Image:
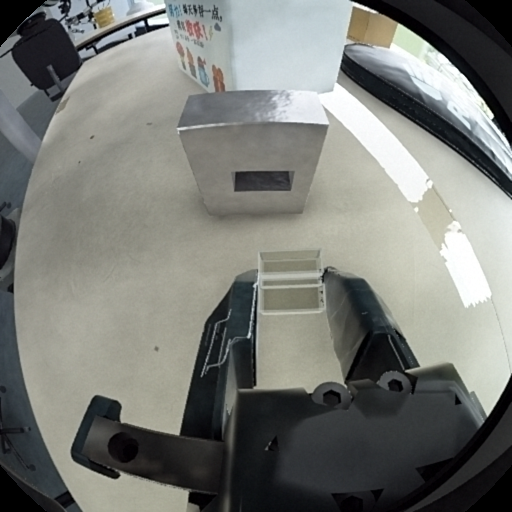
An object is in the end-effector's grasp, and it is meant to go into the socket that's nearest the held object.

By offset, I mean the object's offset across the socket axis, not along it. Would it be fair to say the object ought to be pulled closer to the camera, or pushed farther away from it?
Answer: pulled
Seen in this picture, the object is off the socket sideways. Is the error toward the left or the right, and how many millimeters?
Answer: Toward the right, 11 mm
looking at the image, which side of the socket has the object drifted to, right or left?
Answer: right
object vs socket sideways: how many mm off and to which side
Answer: 11 mm, right
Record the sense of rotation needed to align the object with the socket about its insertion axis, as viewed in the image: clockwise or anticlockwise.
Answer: clockwise
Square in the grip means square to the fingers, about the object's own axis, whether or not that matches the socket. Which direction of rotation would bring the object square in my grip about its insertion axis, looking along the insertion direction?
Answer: Clockwise
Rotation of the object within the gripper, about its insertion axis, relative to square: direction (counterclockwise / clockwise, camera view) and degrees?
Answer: counterclockwise, 7°
